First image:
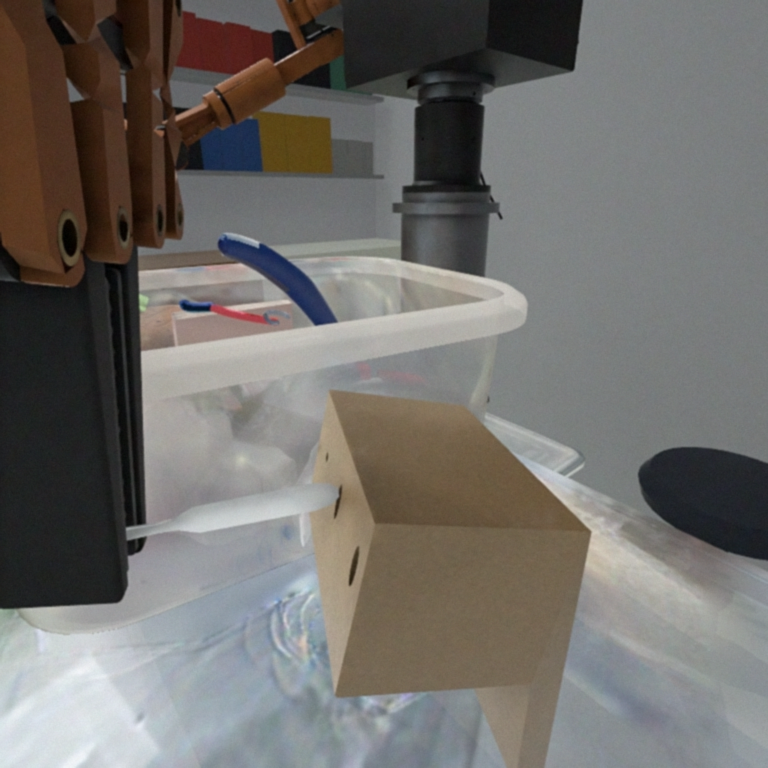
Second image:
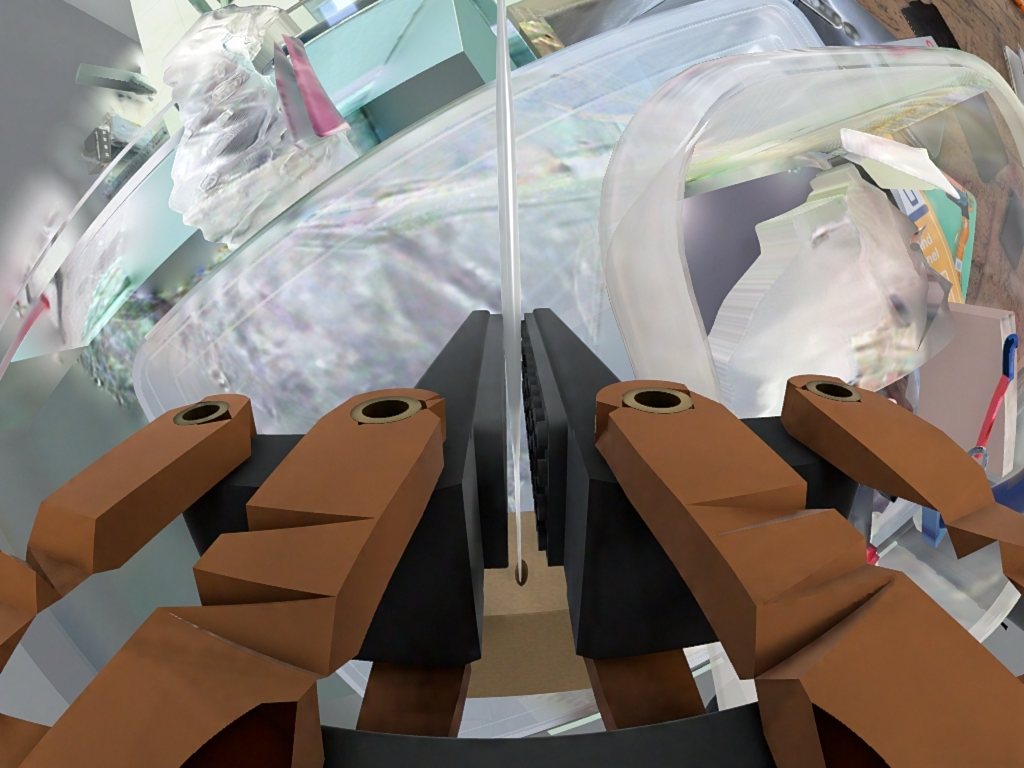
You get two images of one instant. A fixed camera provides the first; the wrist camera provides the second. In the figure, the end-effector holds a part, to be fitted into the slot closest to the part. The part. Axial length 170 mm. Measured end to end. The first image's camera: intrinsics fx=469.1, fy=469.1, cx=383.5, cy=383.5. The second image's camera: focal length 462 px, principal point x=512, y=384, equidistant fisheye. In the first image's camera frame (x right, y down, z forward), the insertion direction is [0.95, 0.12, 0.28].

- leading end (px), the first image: x=338, y=492
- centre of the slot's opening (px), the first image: x=338, y=501
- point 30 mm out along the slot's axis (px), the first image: x=198, y=494
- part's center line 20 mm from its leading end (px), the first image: x=248, y=510
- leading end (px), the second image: x=520, y=579
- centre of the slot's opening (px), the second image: x=521, y=572
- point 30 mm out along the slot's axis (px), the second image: x=515, y=481
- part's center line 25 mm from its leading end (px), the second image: x=517, y=488
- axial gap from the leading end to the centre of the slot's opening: 0.5 mm
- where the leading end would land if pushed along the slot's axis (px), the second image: x=520, y=580
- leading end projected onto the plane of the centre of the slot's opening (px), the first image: x=340, y=492
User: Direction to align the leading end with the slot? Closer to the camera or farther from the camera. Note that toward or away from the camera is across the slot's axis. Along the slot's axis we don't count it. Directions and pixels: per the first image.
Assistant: farther
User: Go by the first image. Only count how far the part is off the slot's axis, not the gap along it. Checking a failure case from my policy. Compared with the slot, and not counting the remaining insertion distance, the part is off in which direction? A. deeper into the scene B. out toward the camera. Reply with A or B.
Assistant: B
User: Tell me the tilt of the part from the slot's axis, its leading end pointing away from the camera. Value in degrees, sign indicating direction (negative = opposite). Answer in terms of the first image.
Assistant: -12
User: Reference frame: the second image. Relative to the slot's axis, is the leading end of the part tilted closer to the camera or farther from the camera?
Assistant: closer
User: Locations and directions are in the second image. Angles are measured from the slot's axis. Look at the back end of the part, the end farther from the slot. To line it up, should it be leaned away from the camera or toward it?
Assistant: Toward it
